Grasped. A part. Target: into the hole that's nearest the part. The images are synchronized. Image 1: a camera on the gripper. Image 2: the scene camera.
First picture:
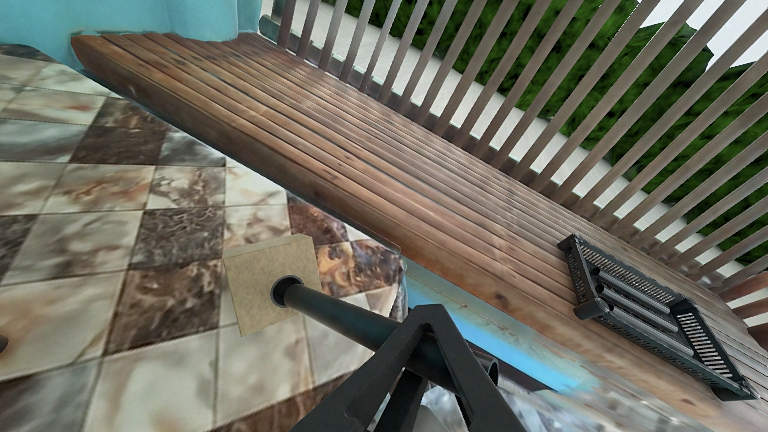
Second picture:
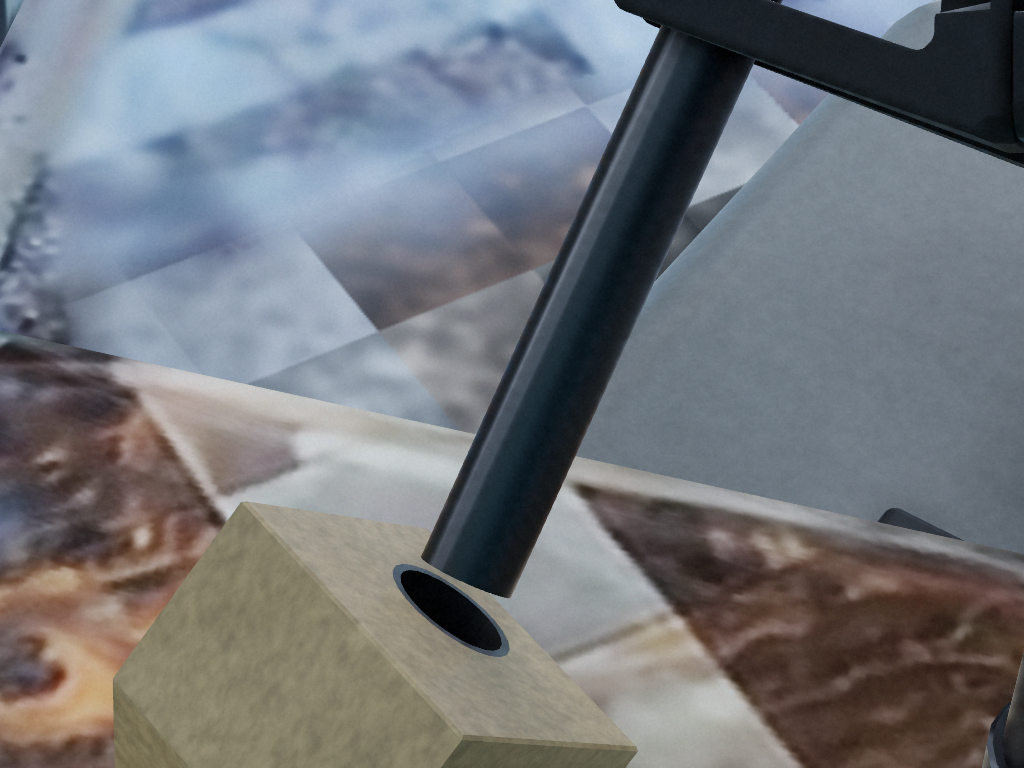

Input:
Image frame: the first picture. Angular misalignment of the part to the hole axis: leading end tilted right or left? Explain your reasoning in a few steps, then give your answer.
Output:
Leading end at (294, 295)
50 mm back along its center line: (336, 314)
If it were straight, that would be at (315, 320)
The difference has a component of 23.2 px right
At about 1.66 px/mm, that's 23.2 / 1.66 = 14.0 mm
Its tail end leans asin(14.0 / 50) = 16° that way, so its leading end points left
=> Left
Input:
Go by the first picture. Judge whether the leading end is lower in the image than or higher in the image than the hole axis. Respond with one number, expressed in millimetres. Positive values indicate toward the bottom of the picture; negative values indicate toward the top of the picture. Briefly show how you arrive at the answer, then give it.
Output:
Leading end at (294, 295), hole at (288, 291)
Gap along the axis ≈ 5.2 mm
Pushed straight in, it lands at (293, 293)
Its miss has a component of 3.1 px toward the bottom of the picture
Scale that way ≈ 1.29 px/mm
Offset = 3.1 / 1.29 = 2.4 mm
=> 2.4
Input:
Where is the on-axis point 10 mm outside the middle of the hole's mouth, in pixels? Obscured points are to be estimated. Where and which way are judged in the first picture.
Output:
(291, 295)
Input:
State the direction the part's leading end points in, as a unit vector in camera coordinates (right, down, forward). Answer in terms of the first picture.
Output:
[-0.76, -0.02, 0.65]
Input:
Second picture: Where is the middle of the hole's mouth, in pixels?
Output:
(451, 610)
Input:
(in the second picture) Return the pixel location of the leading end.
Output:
(466, 576)
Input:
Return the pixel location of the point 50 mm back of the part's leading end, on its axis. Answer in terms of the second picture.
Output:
(583, 319)
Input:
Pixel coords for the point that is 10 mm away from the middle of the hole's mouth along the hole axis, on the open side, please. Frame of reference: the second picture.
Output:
(483, 566)
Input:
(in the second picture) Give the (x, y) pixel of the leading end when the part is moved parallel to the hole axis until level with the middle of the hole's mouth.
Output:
(449, 599)
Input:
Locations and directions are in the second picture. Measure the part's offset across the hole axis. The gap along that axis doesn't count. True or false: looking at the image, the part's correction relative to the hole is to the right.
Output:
True
